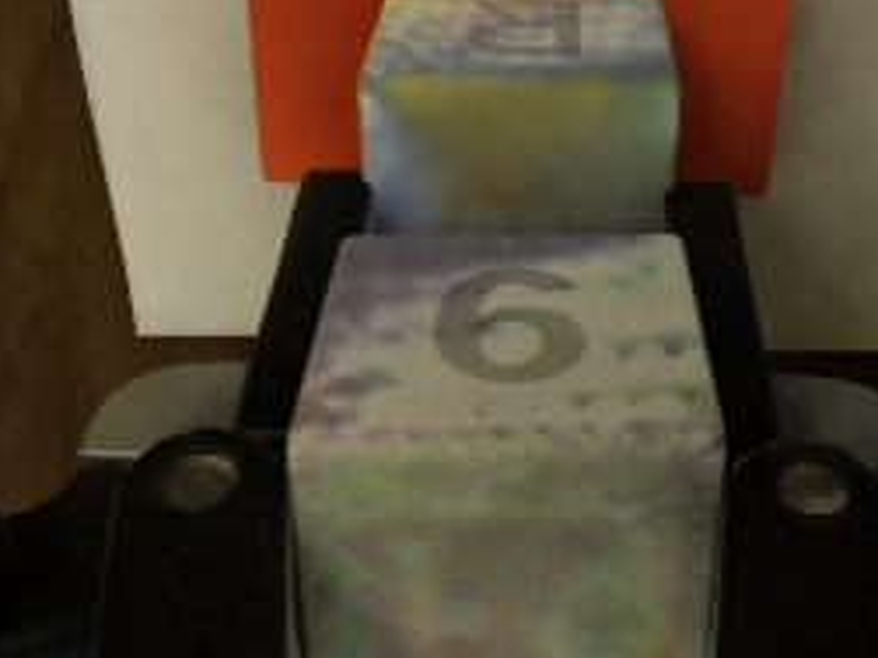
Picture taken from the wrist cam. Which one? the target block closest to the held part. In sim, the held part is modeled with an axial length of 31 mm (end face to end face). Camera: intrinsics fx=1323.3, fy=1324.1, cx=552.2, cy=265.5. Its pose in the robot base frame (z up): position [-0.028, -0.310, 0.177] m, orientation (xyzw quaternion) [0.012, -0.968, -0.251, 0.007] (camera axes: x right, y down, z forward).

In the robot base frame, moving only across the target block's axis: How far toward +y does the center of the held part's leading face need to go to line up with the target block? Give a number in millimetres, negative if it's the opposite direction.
-9.4
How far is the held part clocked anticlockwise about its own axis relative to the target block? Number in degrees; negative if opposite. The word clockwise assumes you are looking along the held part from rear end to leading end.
1
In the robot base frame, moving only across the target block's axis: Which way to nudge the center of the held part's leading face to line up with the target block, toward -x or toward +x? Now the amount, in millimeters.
0.2 mm -x
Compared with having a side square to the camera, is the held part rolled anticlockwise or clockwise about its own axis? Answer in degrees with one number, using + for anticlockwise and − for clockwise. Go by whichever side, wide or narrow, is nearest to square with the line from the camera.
1
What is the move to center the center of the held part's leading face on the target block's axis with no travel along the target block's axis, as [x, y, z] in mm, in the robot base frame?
[-0.2, -9.4, 0.0]
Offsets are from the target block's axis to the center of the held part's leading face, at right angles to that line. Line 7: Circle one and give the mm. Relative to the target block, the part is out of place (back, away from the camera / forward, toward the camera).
Back, away from the camera, 9.4 mm
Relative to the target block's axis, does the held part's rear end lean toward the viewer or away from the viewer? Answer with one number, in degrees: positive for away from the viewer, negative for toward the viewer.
0
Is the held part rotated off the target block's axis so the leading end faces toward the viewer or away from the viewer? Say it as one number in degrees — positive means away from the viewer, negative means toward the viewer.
0
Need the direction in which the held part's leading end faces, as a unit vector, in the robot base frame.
[0.01, 0.01, -1.00]
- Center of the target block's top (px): (517, 225)
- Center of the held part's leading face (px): (512, 374)
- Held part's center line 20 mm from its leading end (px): (509, 515)
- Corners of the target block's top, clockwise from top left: (355, 76), (683, 84), (661, 357), (368, 352)
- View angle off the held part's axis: 33 degrees
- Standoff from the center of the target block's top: 11.5 mm
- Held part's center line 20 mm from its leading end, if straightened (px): (507, 517)
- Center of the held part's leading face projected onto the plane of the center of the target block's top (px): (514, 309)
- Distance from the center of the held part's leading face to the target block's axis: 9.4 mm
